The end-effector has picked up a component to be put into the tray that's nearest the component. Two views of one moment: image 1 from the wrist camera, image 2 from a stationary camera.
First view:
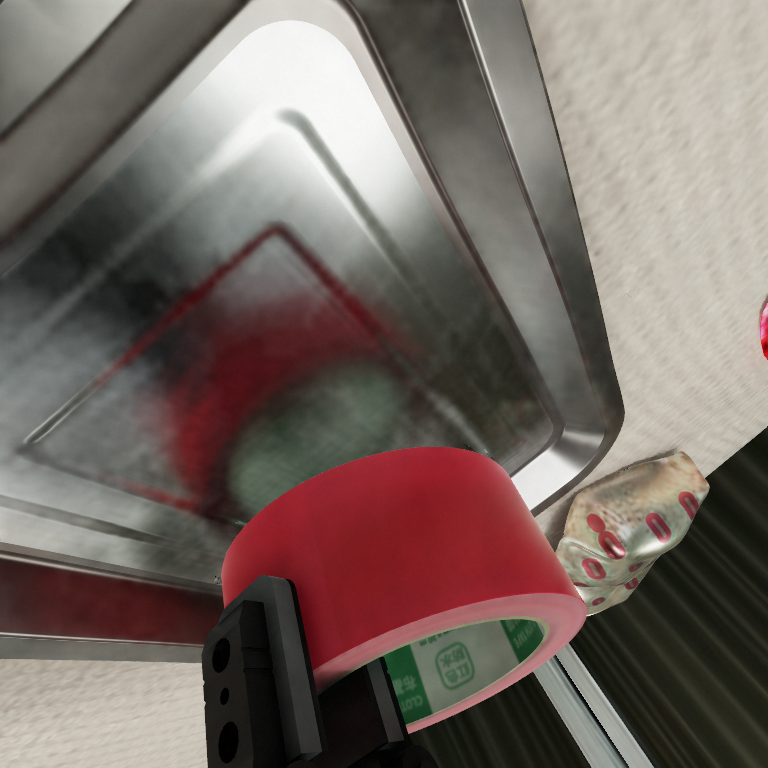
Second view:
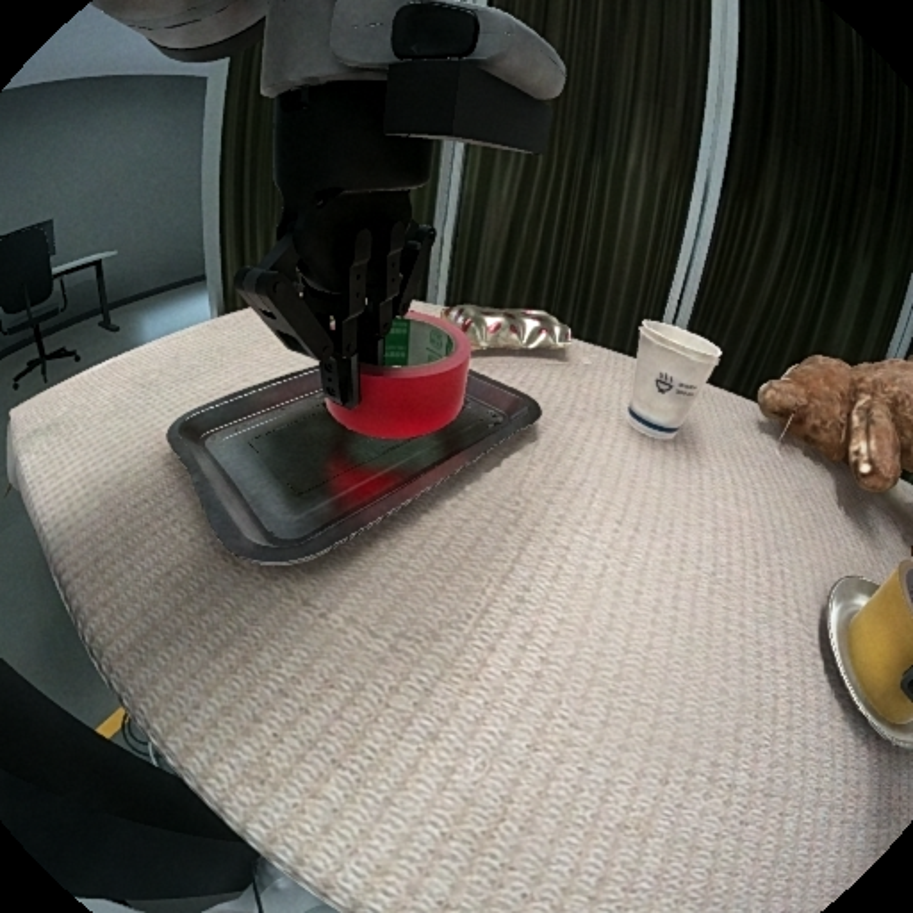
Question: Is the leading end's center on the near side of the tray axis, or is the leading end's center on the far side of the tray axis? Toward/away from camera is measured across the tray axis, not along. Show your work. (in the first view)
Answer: The first view: leading end at x=378, y=547, tray at x=346, y=483
The second view: leading end at x=394, y=392, tray at x=358, y=411
Let g be the gap along the axis, d the offset away from the first view's camera, and s the offset to the right in the first view
s ≈ -0.5 mm
In the first view it looks 23.9 mm out along the axis: 0.85 g + 0.53 d = 23.9
In the second view it looks 27.1 mm across the axis (right is positive): 0.95 d - 0.3 s = 27.1
Solving: g = 10.4 mm, d = 28.4 mm
So: Far side
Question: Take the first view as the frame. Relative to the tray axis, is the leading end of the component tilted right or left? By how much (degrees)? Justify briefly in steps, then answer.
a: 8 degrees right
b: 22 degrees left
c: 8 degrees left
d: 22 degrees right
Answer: Leading end at x=378, y=547
30 mm back along its center line: x=407, y=636
If it were straight, that would be at x=421, y=631
The difference has a component of 15.0 px left
At about 3.41 px/mm, that's 15.0 / 3.41 = 4.4 mm
Its tail end leans asin(4.4 / 30) = 8° that way, so its leading end points right
So: a
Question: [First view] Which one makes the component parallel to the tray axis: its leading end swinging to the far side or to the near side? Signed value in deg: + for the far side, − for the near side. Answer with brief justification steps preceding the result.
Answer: Leading end at x=378, y=547
30 mm back along its center line: x=407, y=636
If it were straight, that would be at x=421, y=631
The difference has a component of 1.8 px to the near side
At about 0.97 px/mm, that's 1.8 / 0.97 = 1.9 mm
Its tail end leans asin(1.9 / 30) = 4° that way, so its leading end points to the far side
So: -4
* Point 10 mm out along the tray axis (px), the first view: x=359, y=509
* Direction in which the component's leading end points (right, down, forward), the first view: [-0.30, -0.66, 0.69]
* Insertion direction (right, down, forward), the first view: [-0.44, -0.64, 0.63]
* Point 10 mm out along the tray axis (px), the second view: x=357, y=399
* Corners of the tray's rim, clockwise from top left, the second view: x=173, y=423, x=400, y=347, x=540, y=406, x=269, y=563
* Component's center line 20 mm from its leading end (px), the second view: x=395, y=369
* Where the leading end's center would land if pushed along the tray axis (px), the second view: x=394, y=405
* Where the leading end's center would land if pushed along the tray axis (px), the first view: x=364, y=522
